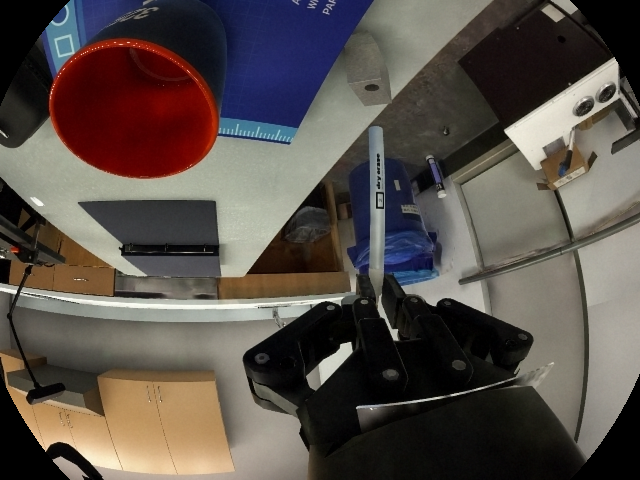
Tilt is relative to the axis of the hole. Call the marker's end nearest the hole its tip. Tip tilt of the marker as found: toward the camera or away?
As found, the tip is tilted 5° away from the camera.
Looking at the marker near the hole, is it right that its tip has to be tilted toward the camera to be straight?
Yes
